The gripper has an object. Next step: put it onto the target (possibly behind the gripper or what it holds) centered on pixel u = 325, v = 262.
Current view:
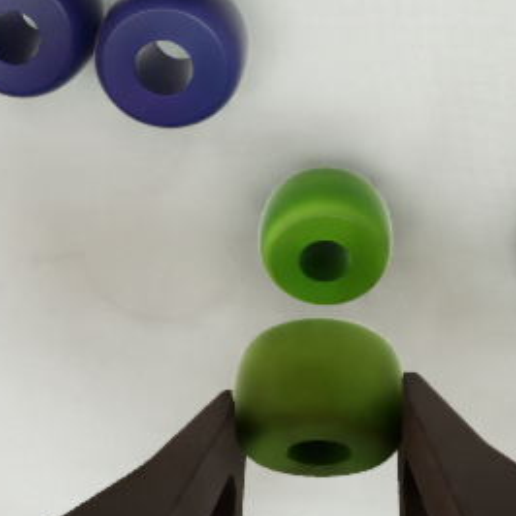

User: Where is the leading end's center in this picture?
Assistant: (319, 352)

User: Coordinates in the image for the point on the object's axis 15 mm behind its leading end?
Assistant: (319, 433)

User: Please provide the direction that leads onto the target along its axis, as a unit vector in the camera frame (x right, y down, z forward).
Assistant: [0.05, -0.69, 0.72]

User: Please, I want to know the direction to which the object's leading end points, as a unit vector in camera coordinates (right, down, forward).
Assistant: [0.03, -0.88, 0.48]

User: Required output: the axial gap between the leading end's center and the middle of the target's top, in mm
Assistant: 31.4 mm

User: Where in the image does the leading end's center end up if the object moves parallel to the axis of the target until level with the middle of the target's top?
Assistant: (323, 244)

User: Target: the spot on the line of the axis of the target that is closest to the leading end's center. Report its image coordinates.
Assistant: (322, 370)

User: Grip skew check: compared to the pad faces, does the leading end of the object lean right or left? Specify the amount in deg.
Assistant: 0 deg

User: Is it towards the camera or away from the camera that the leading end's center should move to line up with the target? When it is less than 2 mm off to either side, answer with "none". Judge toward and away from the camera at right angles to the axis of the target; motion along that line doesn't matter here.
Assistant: away

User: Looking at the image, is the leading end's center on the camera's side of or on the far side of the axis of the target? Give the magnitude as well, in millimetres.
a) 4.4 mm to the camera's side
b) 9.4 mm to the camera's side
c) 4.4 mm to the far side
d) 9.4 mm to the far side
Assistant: a

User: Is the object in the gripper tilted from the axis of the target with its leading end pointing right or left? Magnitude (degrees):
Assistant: left, 1 deg

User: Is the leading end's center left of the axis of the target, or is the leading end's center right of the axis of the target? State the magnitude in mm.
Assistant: left, 0.5 mm

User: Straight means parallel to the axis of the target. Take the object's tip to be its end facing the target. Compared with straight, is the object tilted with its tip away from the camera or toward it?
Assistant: It's tilted with its tip toward the camera.

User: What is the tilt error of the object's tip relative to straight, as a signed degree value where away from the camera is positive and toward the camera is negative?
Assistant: -17°
